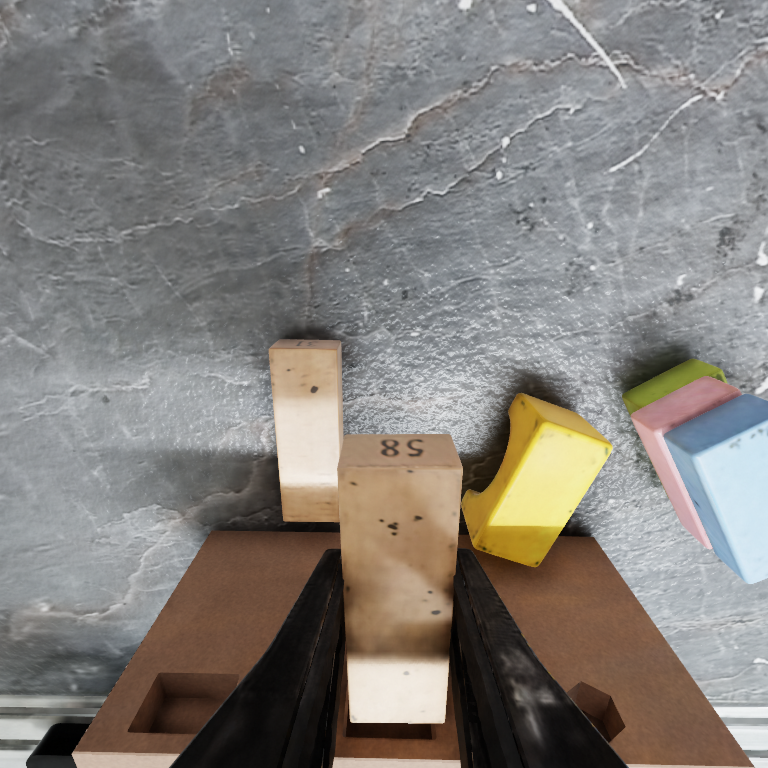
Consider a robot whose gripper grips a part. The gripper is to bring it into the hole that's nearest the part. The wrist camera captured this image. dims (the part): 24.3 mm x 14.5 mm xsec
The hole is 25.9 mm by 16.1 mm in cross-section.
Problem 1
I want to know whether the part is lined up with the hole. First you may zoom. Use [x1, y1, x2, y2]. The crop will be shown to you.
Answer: [140, 368, 540, 768]
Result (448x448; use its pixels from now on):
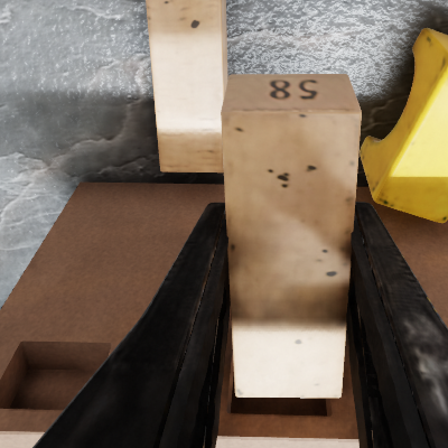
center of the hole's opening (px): [279, 378]
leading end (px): [287, 364]
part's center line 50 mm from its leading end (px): [288, 199]
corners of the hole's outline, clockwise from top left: [232, 345], [325, 347], [332, 416], [226, 414]
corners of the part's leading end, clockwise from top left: [239, 334], [333, 334], [341, 399], [234, 399]
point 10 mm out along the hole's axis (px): [279, 352]
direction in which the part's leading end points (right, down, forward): [0.00, 0.94, 0.33]
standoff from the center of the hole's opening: 12.1 mm
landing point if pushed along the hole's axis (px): [286, 397]
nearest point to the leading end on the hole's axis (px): [279, 346]
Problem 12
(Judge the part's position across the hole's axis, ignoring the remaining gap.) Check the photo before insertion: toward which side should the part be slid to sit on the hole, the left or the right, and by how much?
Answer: The left, 1.9 mm
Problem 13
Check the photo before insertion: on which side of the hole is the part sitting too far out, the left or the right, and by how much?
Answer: The right, 1.9 mm
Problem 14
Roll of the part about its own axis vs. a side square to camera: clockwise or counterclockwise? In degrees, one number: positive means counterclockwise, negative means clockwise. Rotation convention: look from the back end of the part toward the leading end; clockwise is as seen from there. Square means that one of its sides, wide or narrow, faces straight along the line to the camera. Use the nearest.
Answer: 2
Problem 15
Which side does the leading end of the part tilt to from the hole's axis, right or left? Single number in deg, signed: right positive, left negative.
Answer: 1
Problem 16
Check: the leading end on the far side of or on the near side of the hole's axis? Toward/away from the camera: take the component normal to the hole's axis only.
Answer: near side
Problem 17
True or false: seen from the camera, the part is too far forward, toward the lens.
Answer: True
